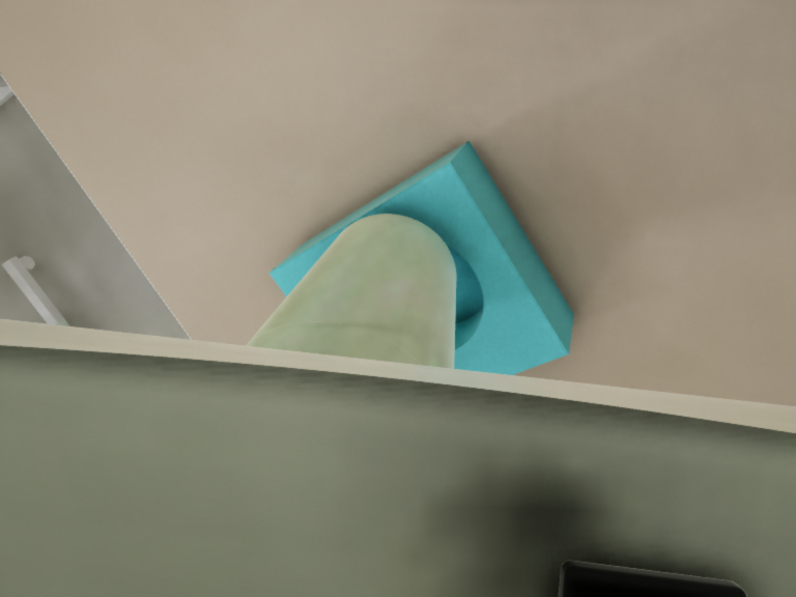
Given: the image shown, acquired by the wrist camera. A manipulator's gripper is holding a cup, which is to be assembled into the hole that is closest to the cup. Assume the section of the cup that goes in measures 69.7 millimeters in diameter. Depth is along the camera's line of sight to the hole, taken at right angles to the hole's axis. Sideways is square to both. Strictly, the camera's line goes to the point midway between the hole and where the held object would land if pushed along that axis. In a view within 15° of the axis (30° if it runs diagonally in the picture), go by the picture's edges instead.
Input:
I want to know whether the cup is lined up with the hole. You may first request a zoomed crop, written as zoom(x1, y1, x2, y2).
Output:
zoom(200, 40, 540, 380)
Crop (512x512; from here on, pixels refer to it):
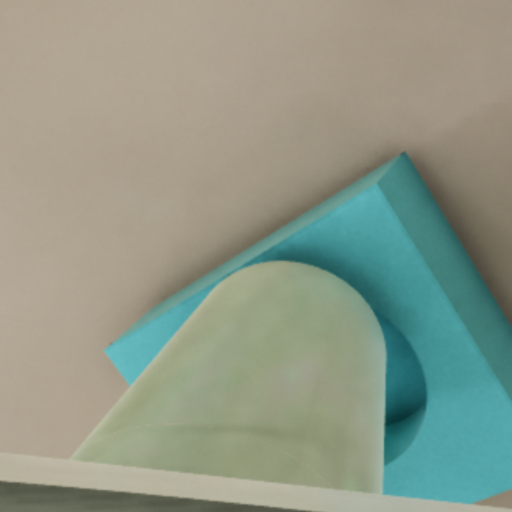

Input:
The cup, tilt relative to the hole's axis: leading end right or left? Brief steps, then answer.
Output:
Leading end at (289, 349)
50 mm back along its center line: (258, 430)
If it were straight, that would be at (234, 422)
The difference has a component of 24.5 px right
At about 3.48 px/mm, that's 24.5 / 3.48 = 7.0 mm
Its back end leans asin(7.0 / 50) = 8° that way, so its leading end points left
Answer: Left

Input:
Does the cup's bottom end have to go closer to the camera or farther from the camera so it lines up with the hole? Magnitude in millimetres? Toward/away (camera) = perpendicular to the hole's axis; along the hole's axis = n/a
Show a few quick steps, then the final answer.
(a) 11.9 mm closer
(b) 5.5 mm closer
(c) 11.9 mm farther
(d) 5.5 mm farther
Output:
Leading end at (289, 349), hole at (324, 387)
Gap along the axis ≈ 11.6 mm
Pushed straight in, it lands at (300, 335)
Its miss has a component of 29.1 px closer to the camera
Scale that way ≈ 2.45 px/mm
Offset = 29.1 / 2.45 = 11.9 mm
Answer: c

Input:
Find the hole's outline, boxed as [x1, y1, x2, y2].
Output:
[229, 291, 426, 475]

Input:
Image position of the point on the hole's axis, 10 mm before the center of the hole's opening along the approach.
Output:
(316, 401)

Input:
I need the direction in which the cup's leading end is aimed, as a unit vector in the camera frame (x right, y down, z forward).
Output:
[0.17, -0.50, 0.85]

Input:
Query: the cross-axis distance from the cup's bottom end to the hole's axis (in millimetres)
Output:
21.1
